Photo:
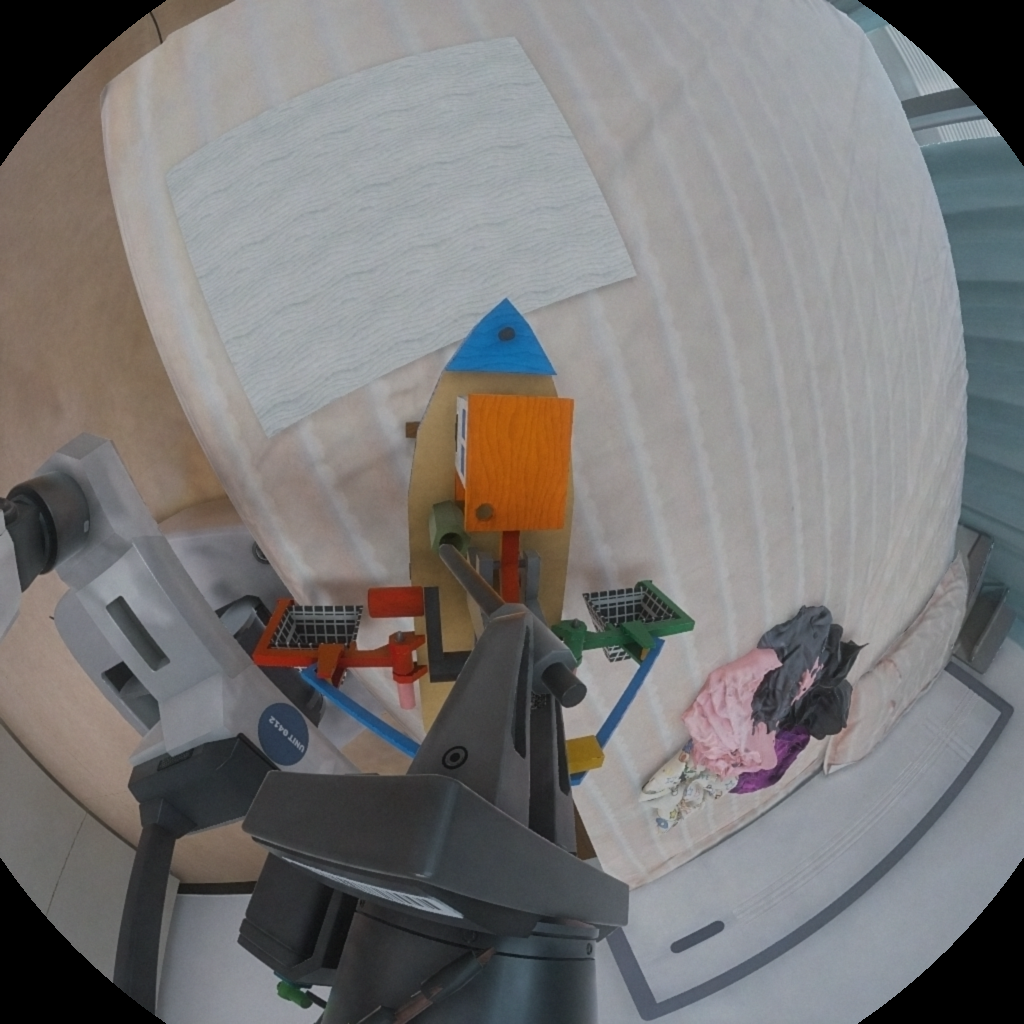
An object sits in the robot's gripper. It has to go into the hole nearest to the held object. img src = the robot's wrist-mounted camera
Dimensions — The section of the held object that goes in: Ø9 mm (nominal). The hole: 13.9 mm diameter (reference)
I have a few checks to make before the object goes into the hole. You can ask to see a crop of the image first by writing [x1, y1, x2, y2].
[390, 490, 490, 590]
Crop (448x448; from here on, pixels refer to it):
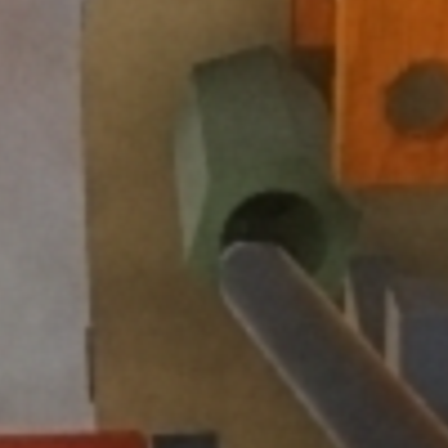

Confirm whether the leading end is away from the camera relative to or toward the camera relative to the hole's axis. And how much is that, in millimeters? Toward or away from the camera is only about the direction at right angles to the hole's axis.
toward, 5.2 mm

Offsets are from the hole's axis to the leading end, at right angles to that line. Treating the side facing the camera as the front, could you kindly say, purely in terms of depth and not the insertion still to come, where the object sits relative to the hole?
In front of it

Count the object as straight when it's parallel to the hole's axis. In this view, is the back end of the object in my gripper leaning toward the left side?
No

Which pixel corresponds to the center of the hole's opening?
(275, 241)

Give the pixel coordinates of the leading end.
(239, 257)

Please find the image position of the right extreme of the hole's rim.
(328, 230)

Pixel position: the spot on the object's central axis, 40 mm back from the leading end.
(356, 396)

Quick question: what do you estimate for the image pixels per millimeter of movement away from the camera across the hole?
7.3

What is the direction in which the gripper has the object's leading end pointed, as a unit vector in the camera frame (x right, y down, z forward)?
[-0.43, -0.27, 0.86]

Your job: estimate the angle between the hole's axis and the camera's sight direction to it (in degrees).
23.2°

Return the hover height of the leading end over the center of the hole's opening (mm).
14.9 mm

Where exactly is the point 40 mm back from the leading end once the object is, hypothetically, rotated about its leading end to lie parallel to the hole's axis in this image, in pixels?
(268, 416)
